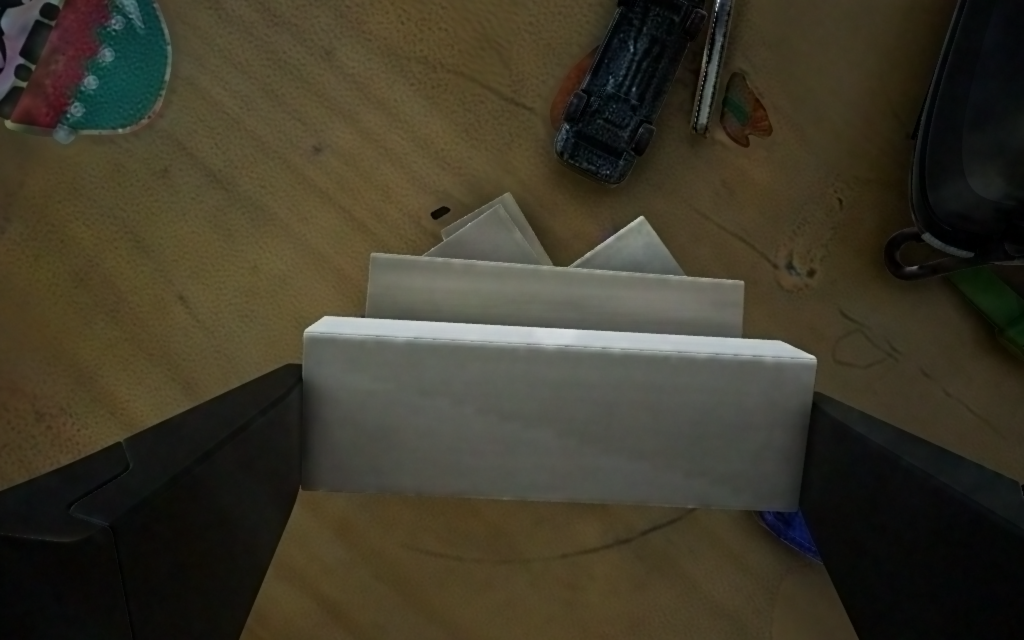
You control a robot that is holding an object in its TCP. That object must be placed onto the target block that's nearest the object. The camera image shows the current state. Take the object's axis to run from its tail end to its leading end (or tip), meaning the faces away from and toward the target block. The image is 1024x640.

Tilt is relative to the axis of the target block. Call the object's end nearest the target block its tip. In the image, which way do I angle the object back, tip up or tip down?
Tip down
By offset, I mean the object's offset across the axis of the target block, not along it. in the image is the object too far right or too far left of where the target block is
too far left
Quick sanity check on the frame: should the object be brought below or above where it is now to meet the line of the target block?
Above
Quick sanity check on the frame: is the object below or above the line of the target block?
Below
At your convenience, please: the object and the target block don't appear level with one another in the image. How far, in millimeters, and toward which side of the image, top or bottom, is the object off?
Toward the bottom, 13.1 mm
